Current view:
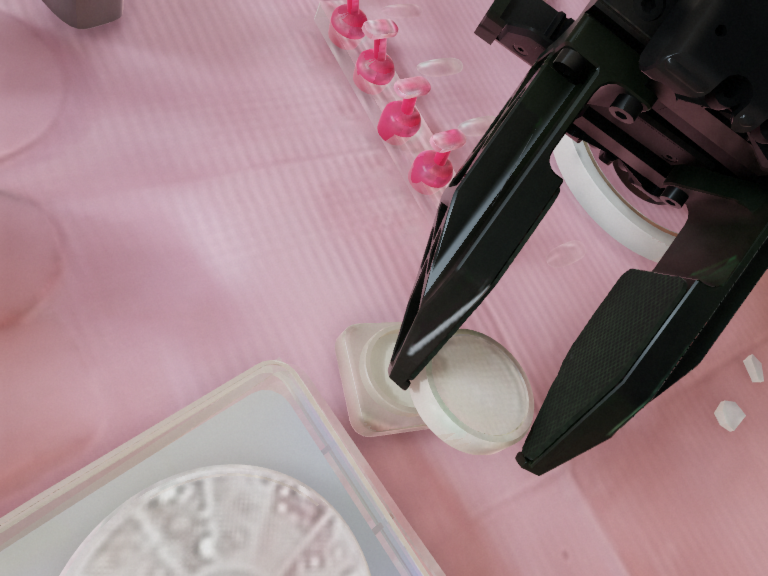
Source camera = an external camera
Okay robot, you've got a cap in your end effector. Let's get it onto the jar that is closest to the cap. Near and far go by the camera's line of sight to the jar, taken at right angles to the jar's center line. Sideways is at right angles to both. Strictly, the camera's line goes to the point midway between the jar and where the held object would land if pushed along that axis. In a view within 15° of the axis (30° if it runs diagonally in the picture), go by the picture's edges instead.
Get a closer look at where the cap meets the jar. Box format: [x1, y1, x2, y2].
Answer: [330, 270, 620, 560]
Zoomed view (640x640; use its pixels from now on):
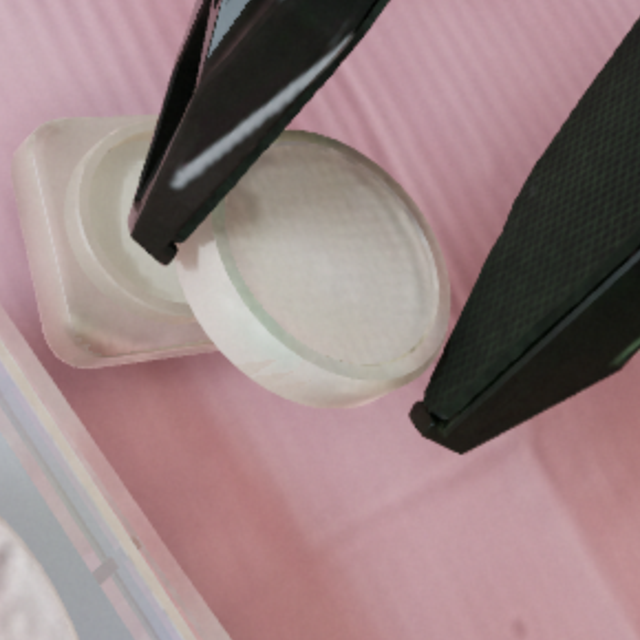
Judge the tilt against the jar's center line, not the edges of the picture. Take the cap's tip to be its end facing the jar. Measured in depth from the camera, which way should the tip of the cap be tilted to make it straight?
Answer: Away from the camera
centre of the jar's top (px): (176, 215)
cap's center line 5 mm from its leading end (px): (325, 253)
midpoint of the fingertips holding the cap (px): (279, 340)
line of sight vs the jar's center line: 31°
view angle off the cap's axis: 44°
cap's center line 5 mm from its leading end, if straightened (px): (322, 260)
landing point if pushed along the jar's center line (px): (224, 314)
